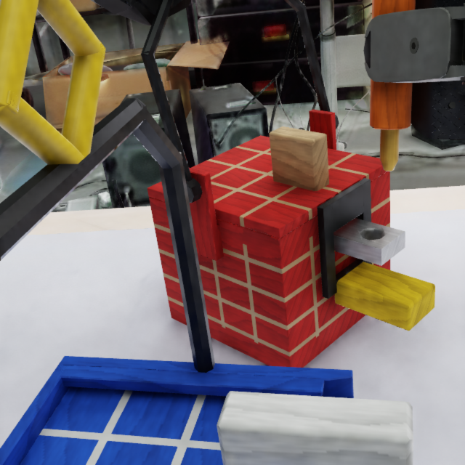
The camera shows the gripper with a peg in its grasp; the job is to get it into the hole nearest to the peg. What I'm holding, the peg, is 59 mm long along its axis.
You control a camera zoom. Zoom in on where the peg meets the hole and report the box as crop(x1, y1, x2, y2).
crop(245, 80, 465, 300)
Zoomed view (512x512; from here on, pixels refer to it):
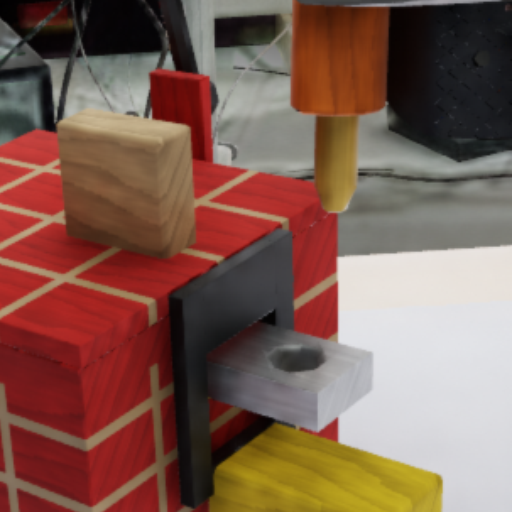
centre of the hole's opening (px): [296, 357]
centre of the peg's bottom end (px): [334, 211]
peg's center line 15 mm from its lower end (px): [337, 111]
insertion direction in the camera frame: [0.11, 0.89, 0.45]
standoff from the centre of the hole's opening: 23 mm
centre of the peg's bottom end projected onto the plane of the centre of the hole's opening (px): [335, 342]
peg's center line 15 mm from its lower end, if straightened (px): [333, 116]
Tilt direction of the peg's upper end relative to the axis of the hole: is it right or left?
right
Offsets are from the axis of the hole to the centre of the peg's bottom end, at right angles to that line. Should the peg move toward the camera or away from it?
toward
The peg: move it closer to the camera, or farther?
Closer
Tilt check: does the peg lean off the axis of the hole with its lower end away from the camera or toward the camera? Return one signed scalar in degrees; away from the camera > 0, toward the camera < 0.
-13
